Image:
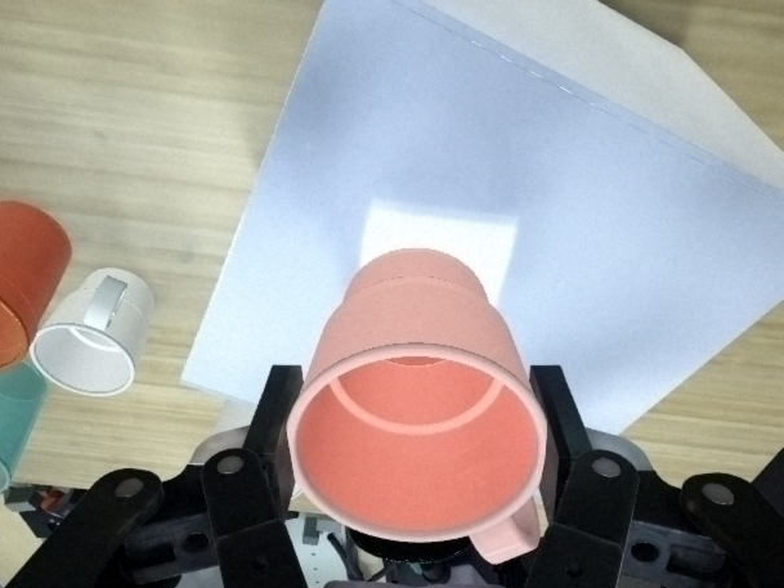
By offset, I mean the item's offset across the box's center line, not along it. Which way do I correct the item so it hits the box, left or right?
right

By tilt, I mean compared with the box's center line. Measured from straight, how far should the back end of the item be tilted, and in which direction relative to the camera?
9.7°, away from the camera

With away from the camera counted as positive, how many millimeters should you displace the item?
10.3 mm
